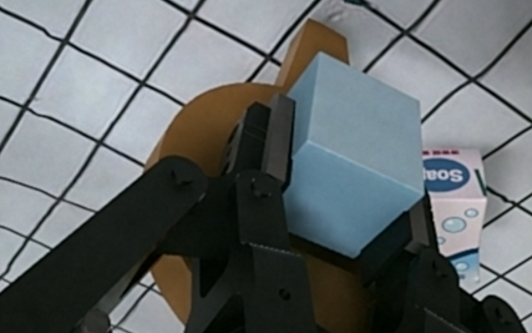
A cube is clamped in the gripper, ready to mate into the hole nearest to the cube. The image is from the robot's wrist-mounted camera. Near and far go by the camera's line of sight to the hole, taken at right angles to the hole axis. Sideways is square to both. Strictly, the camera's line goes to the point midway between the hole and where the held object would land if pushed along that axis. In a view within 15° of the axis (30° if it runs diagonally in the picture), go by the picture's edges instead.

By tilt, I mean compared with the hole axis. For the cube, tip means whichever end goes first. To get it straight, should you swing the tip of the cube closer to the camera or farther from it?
closer
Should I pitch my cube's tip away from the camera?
No.
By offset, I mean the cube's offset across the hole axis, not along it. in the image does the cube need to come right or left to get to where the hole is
right
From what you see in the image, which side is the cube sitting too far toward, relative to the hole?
The left
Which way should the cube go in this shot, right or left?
It should go right.
